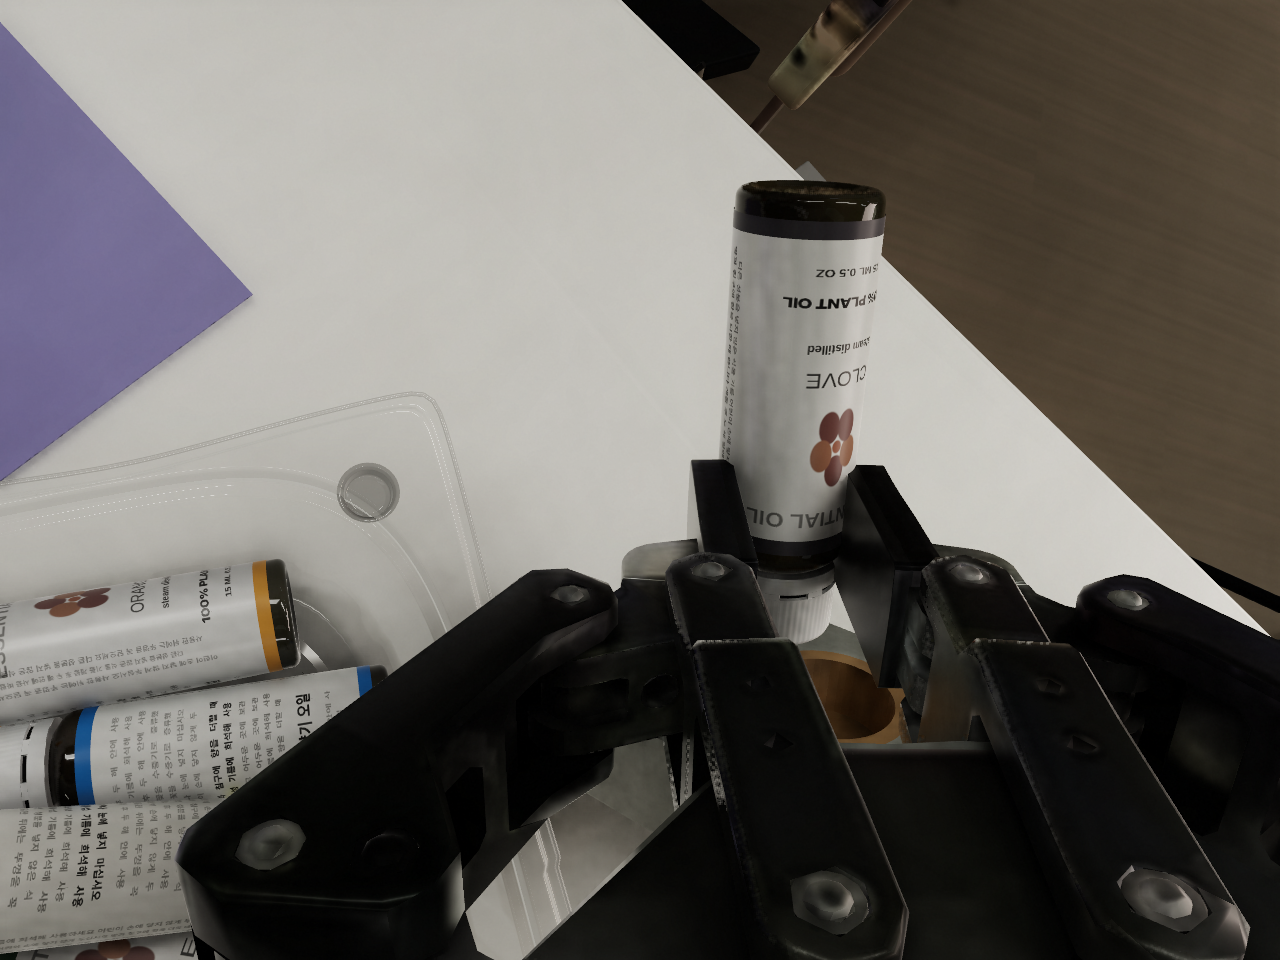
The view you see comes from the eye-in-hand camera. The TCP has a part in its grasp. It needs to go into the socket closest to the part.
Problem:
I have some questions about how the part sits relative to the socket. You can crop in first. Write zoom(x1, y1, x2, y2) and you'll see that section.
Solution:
zoom(370, 310, 1020, 960)
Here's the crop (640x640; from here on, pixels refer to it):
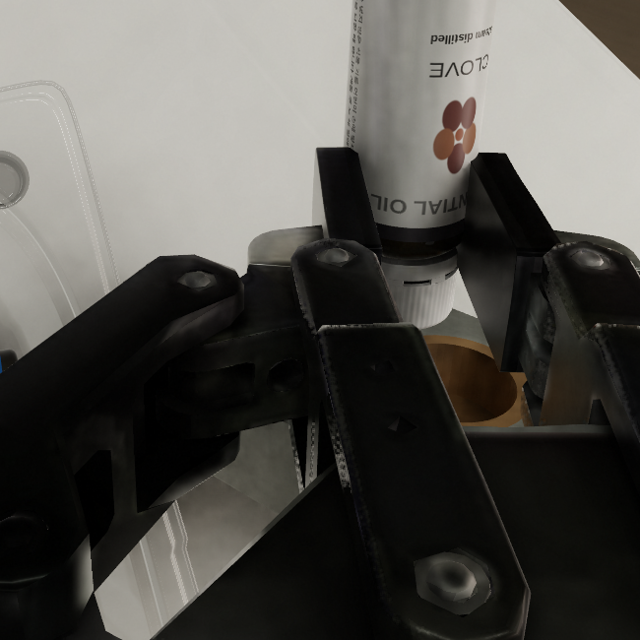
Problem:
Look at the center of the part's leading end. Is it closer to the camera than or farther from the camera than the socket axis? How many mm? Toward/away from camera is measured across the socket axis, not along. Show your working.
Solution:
Leading end at [396, 302], socket at [450, 380]
Gap along the axis ≈ 11.3 mm
Pushed straight in, it lands at [390, 351]
Its miss has a component of 19.3 px farther from the camera
Scale that way ≈ 2.99 px/mm
Offset = 19.3 / 2.99 = 6.5 mm
=> Farther, 6.5 mm
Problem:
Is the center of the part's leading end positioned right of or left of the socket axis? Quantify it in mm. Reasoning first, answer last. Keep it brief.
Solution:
Leading end at [396, 302], socket at [450, 380]
Gap along the axis ≈ 11.3 mm
Pushed straight in, it lands at [390, 351]
Its miss has a component of 63.4 px left
Scale that way ≈ 5.28 px/mm
Offset = 63.4 / 5.28 = 12.0 mm
=> Left, 12.0 mm
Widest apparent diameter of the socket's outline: 133 px
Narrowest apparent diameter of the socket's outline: 76 px
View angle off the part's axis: 59 degrees
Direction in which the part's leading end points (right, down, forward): [-0.02, 0.92, 0.39]
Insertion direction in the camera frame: [-0.04, 0.92, 0.40]
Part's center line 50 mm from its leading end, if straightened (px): [423, 51]
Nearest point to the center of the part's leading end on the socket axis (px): [458, 329]
